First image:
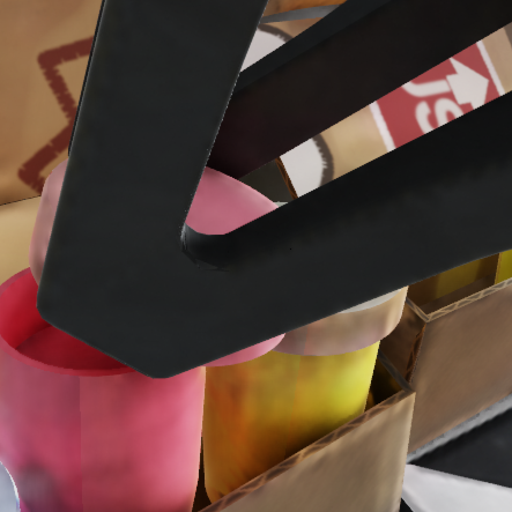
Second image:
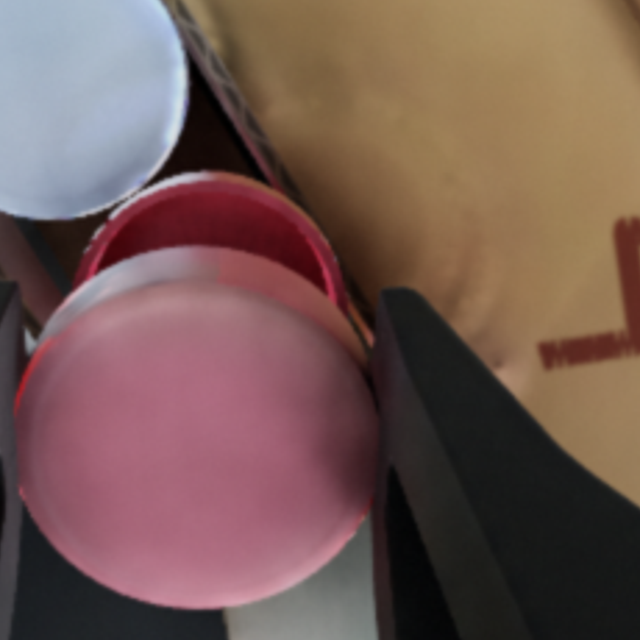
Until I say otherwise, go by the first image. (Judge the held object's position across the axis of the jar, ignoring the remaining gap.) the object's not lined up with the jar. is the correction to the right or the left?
to the left

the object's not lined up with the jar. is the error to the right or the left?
to the right

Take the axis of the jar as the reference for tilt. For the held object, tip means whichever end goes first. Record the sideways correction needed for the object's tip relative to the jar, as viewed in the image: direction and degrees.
Right, 14.3°

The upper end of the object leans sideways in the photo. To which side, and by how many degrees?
Right, 14.3°

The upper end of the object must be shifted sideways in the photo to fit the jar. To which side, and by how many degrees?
Left, 14.3°
